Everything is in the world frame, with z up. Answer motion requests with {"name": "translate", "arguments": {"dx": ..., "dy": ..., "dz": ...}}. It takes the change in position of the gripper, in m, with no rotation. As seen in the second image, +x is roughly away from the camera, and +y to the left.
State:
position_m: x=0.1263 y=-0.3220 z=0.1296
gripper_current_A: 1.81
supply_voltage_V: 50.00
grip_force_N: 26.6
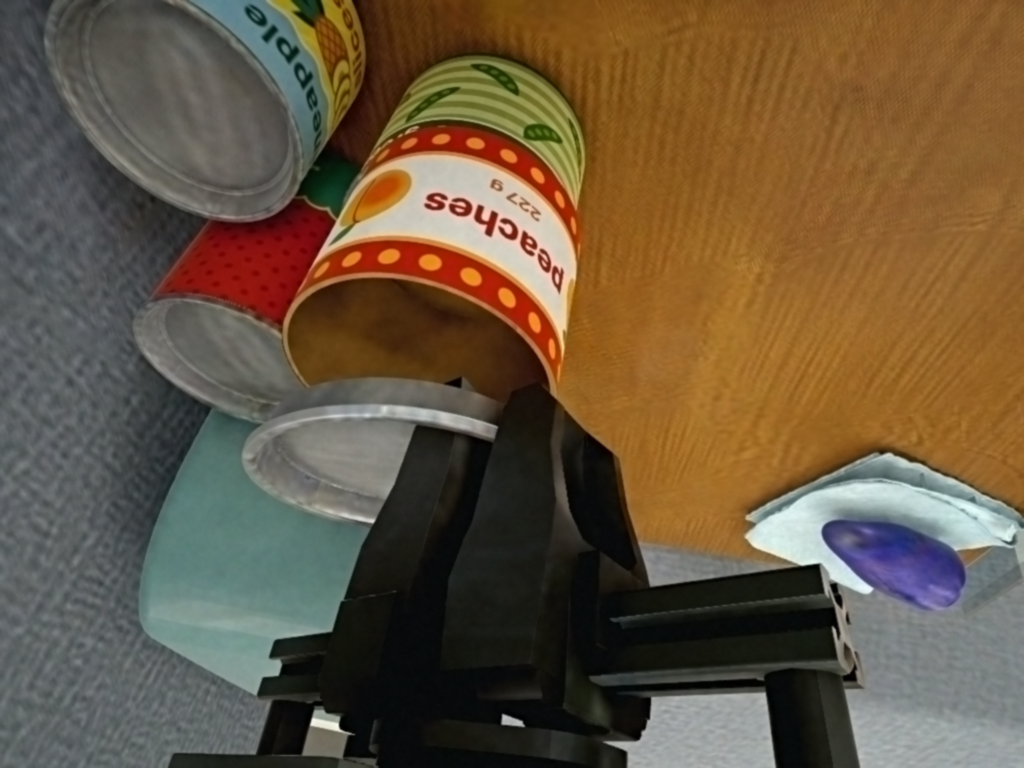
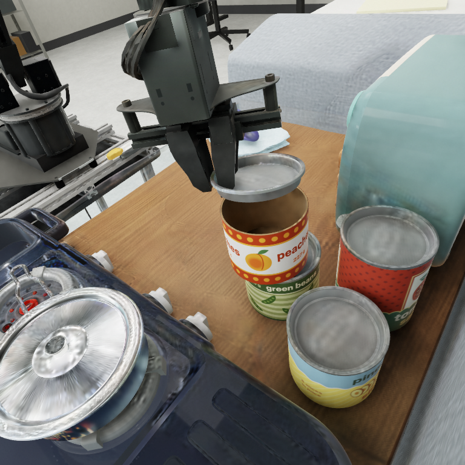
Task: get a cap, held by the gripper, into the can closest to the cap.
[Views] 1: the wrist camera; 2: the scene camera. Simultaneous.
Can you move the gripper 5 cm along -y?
{"name": "translate", "arguments": {"dx": 0.0000, "dy": -0.0500, "dz": 0.0000}}
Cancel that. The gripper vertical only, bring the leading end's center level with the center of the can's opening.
{"name": "translate", "arguments": {"dx": 0.0000, "dy": 0.0000, "dz": -0.0185}}
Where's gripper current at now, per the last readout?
1.81 A
